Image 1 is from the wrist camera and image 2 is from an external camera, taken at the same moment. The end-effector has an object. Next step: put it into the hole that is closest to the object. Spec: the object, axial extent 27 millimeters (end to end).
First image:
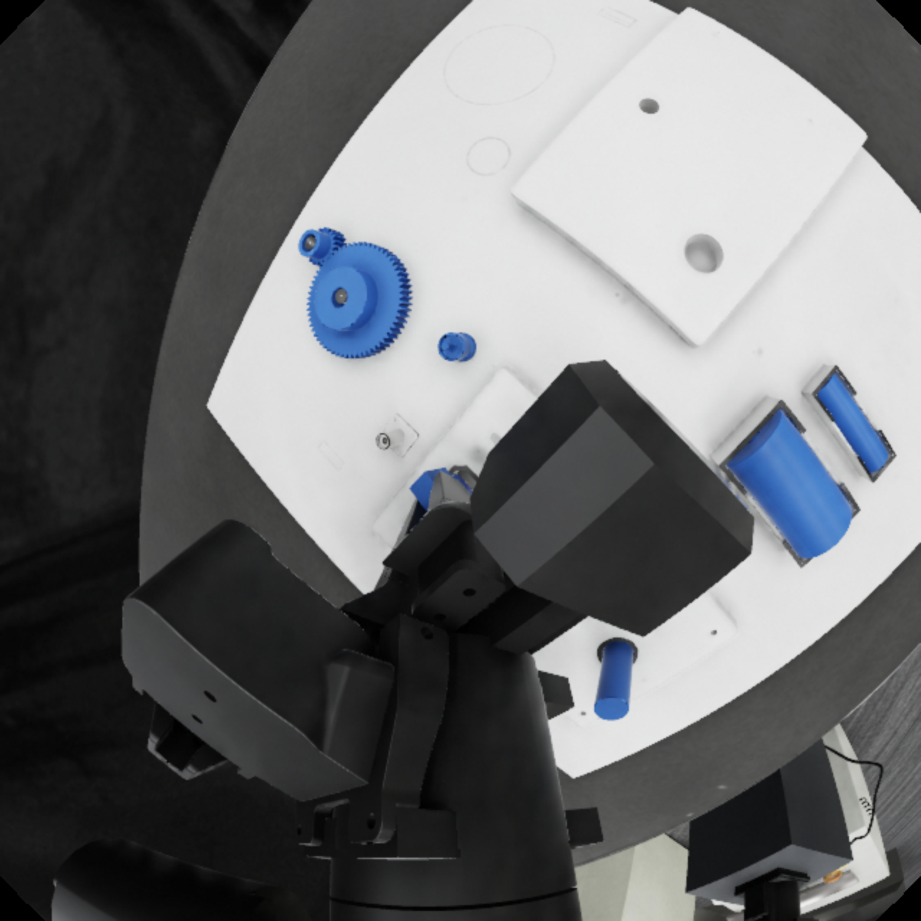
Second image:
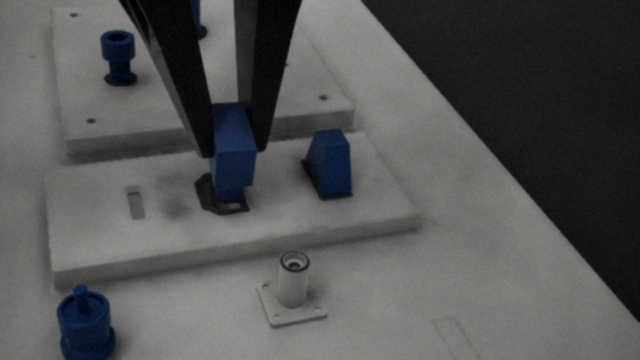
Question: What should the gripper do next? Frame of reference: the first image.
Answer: Swing the object's tail end 8° right and 7° down in the image, pivoting on its leading end. Shift the object 1.5 mm right and 1.0 mm up in the image. Then guide it straight in.
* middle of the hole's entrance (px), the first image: (467, 485)
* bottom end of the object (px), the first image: (462, 489)
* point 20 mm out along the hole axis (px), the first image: (451, 498)
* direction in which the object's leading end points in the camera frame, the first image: [0.50, -0.09, 0.86]
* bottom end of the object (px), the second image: (225, 184)
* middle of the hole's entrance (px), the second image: (220, 192)
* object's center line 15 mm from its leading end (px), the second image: (228, 152)
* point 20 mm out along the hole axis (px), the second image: (220, 142)
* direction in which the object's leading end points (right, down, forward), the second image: [-0.15, 0.67, 0.73]
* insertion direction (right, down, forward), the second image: [-0.09, 0.79, 0.60]
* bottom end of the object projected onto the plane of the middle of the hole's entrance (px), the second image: (225, 192)
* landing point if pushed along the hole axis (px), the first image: (464, 487)
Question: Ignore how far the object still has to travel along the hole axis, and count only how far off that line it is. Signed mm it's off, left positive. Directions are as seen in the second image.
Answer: -1.8 mm
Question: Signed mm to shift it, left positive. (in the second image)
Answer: 1.8 mm
